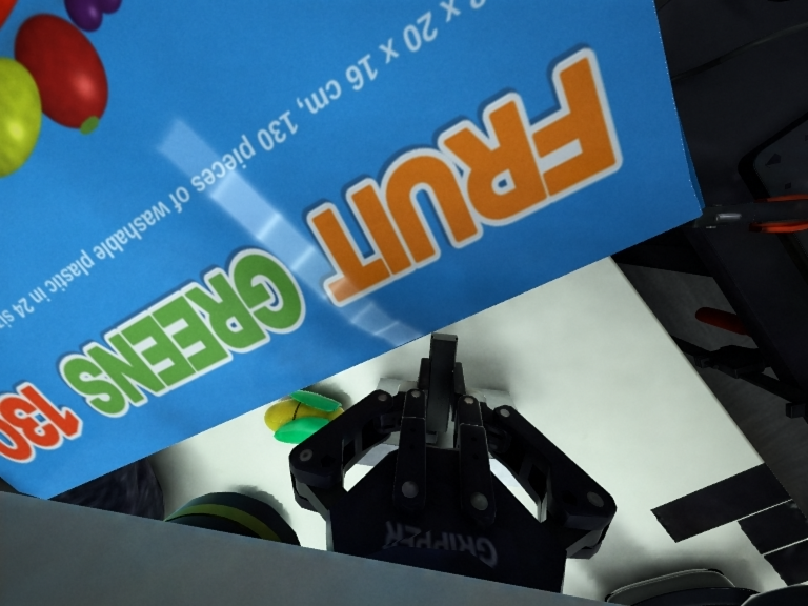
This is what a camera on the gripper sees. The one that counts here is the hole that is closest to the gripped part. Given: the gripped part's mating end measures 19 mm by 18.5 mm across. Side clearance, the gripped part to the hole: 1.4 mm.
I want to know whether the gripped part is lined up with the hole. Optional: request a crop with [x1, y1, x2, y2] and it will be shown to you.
[360, 330, 500, 470]
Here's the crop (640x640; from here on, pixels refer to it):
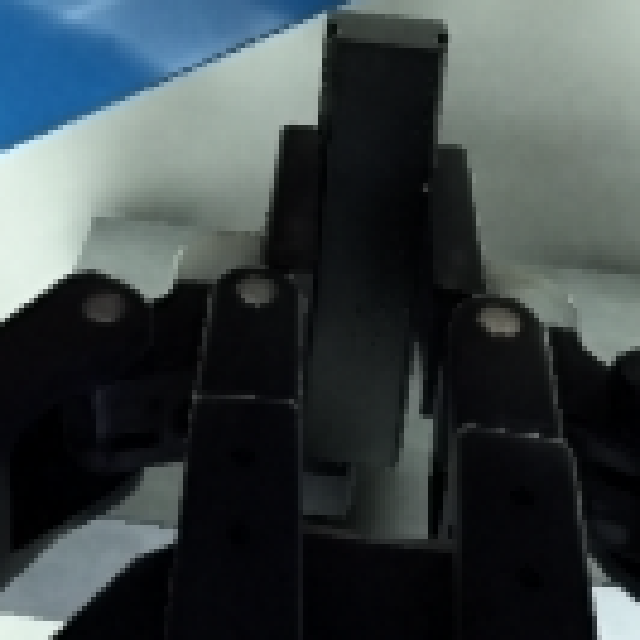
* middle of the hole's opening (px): (288, 461)
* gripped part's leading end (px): (344, 429)
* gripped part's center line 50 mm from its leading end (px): (374, 140)
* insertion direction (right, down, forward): [-0.06, 0.97, 0.25]
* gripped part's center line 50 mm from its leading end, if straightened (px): (372, 148)
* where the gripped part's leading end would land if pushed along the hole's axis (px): (341, 460)
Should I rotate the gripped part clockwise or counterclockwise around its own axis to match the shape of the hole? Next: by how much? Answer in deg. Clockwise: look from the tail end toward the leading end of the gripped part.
counterclockwise, 1.8°
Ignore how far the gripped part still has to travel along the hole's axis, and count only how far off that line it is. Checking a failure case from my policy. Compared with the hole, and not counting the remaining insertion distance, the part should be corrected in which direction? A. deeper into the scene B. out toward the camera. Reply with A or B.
B
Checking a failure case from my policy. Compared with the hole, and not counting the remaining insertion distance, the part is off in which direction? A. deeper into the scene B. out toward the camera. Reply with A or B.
A
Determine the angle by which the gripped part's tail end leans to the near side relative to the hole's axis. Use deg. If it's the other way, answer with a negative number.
-3.4
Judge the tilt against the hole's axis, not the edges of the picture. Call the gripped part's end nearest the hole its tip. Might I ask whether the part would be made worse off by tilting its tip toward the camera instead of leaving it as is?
Yes
